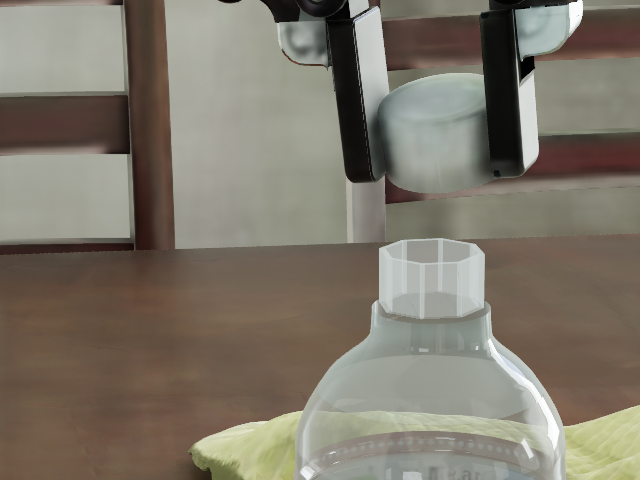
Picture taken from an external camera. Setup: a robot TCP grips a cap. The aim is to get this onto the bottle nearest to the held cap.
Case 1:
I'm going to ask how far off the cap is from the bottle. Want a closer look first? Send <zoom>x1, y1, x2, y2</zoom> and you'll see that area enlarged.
<zoom>280, 10, 570, 300</zoom>
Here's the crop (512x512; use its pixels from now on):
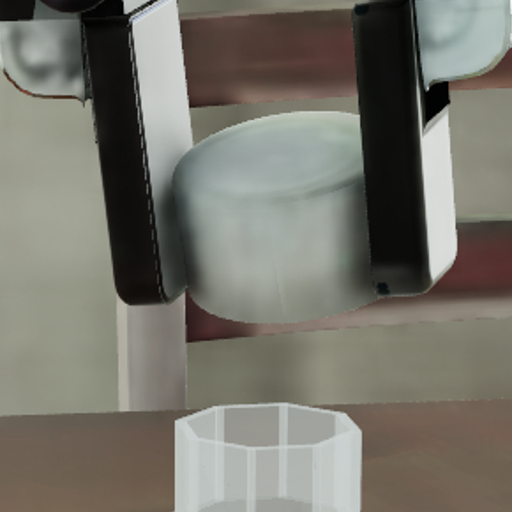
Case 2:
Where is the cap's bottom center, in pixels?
(302, 272)
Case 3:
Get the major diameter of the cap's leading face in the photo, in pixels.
232 px
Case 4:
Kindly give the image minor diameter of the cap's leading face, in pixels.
97 px
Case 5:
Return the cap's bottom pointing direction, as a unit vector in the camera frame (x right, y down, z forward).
[0.17, 0.88, 0.44]
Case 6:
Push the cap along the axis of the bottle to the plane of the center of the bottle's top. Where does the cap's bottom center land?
(301, 431)
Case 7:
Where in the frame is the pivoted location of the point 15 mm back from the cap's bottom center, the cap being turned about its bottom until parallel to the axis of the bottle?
(304, 158)
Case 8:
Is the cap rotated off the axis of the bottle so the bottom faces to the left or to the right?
Right
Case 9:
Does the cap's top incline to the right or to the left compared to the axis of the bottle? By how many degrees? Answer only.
Left, 9°
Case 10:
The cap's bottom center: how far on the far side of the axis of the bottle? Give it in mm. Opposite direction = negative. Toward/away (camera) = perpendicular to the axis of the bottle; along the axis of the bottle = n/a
-3
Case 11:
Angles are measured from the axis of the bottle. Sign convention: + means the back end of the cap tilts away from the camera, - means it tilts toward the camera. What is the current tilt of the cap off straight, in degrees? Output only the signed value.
-12
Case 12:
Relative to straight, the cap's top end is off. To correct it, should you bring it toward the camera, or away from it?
away
